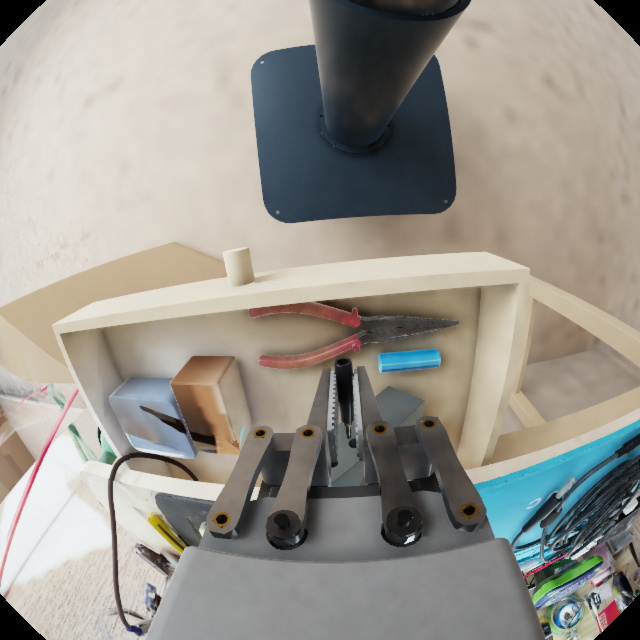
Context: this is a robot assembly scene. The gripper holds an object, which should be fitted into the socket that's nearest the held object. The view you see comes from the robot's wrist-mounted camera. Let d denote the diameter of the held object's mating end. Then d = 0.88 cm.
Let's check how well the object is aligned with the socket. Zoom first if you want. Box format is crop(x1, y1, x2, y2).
crop(290, 370, 390, 470)
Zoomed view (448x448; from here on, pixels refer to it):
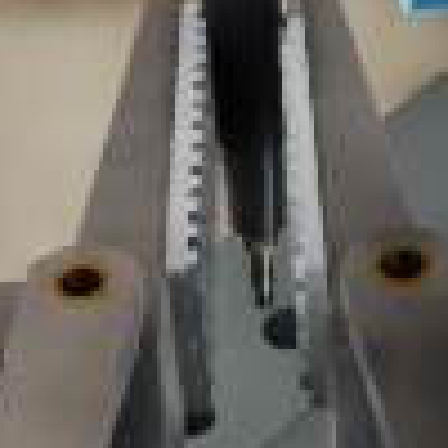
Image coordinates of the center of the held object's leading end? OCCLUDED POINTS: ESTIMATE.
(264, 306)
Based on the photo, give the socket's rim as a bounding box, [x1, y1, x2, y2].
[261, 306, 324, 350]
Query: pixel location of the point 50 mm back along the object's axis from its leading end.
(243, 38)
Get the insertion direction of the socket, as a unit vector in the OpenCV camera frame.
[0.12, 0.93, 0.36]
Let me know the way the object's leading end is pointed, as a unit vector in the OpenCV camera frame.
[0.11, 0.92, 0.37]
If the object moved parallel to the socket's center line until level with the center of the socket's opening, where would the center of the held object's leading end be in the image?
(265, 316)
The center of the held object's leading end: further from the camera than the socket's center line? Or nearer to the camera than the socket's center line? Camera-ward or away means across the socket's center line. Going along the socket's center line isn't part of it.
further
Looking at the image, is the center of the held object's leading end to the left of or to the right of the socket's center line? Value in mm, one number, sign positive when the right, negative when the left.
-4.0
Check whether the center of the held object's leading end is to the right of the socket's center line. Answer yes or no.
no
